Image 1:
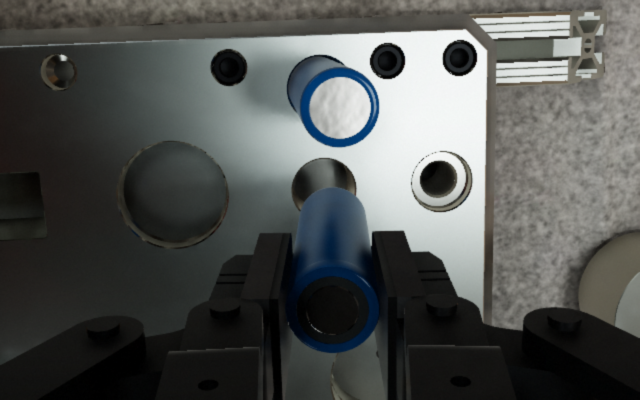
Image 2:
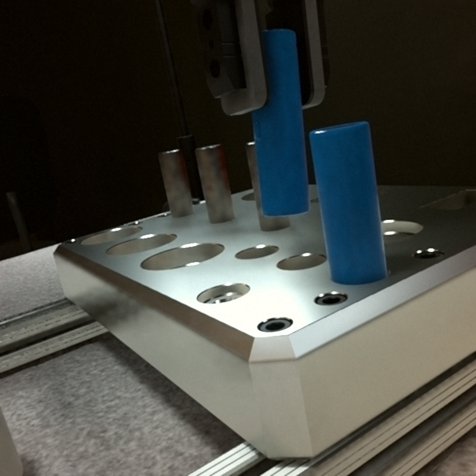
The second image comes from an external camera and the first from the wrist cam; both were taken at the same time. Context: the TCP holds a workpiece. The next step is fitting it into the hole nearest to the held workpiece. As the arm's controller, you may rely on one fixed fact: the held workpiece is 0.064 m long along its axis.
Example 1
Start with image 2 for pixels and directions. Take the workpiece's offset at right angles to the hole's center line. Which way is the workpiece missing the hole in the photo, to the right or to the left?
It's missing it to the left.
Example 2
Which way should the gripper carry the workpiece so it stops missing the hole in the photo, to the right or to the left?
It should carry it to the right.
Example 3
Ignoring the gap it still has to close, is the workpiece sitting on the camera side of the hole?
No
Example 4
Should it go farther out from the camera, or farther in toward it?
Farther in toward the camera, 2.9 mm.
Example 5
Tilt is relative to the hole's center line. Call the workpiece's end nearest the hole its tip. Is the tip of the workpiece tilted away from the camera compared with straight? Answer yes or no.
no
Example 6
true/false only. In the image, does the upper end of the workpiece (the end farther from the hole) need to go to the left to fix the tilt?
true
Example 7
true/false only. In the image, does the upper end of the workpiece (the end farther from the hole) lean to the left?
false
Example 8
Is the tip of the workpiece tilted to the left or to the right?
The tip is tilted to the left.
